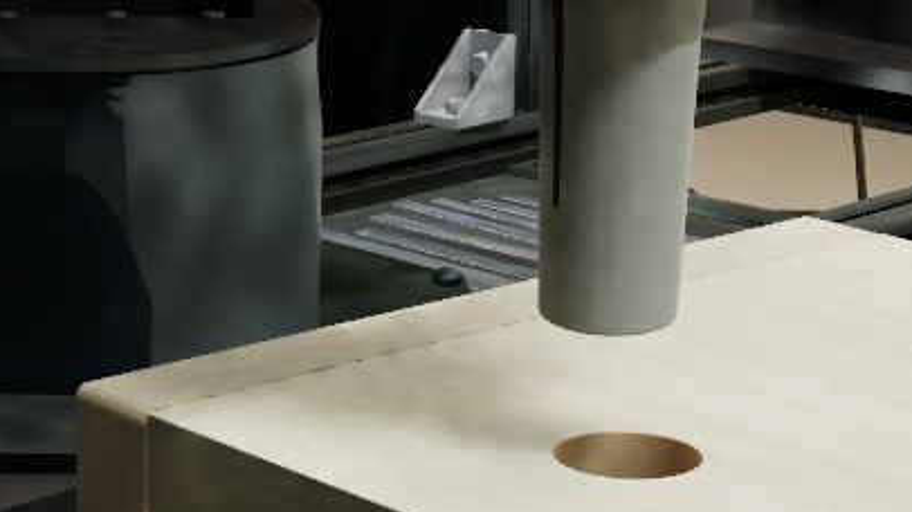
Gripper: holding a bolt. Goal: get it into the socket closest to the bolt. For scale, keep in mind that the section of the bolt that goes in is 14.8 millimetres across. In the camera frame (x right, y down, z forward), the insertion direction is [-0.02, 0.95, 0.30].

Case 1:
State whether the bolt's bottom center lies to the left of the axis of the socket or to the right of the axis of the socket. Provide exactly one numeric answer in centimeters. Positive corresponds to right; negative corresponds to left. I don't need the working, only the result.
-0.27
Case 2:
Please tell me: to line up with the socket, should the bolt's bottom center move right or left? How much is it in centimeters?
Right, 0.27 cm
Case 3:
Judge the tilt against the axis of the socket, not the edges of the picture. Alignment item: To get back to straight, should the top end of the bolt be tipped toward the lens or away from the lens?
The top end should be tipped 4.7° away from the lens.
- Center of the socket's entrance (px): [627, 454]
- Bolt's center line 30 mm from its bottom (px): [620, 29]
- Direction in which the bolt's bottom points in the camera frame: [-0.02, 0.92, 0.38]
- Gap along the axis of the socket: 1.54 cm
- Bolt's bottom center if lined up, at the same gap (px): [633, 313]
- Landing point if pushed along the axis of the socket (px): [601, 453]
